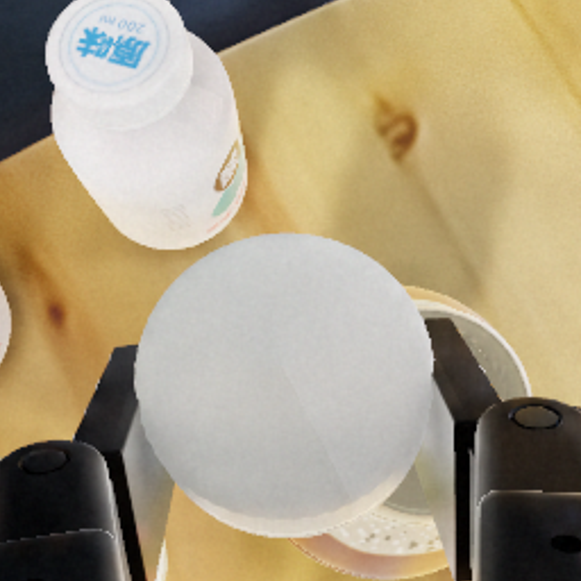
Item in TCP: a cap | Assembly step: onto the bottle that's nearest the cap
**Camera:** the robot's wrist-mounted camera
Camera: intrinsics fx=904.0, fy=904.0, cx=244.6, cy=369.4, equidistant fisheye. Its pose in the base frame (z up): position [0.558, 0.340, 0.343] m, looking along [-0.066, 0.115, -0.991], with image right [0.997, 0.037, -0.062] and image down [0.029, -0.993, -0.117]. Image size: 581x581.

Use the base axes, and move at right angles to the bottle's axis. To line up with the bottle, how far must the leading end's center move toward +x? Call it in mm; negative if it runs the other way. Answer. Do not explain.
21

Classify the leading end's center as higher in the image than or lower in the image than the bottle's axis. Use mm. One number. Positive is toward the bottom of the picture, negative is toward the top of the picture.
-1

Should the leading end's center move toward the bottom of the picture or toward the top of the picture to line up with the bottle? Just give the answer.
down

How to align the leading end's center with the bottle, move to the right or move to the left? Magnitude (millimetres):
right, 21 mm

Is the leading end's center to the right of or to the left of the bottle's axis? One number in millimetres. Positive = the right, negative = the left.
-21

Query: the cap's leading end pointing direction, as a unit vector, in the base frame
[0.05, -0.20, -0.98]

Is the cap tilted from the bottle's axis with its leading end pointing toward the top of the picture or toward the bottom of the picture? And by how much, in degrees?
down, 11°

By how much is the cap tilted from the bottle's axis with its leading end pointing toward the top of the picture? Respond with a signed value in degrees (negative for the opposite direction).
-11

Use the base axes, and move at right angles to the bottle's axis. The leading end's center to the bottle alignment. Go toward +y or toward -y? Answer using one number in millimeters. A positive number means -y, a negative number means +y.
1

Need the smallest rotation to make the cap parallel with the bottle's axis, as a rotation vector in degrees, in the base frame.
[11, 3, 0]

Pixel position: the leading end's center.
(289,401)

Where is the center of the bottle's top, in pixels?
(429,412)

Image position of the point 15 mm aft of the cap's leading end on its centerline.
(282,368)

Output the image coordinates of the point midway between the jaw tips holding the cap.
(288,391)

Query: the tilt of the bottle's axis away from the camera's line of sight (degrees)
9°

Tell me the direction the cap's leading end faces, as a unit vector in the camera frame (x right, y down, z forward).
[0.10, 0.31, 0.94]

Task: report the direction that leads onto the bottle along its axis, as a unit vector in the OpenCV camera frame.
[0.06, 0.12, 0.99]

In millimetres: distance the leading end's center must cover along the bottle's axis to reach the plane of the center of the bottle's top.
Hard to tell from nearly end-on: about 0 to 9 mm. A look from the side would settle it.

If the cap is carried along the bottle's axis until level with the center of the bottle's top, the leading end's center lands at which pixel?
(289,404)

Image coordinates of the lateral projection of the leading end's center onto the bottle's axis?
(434,409)
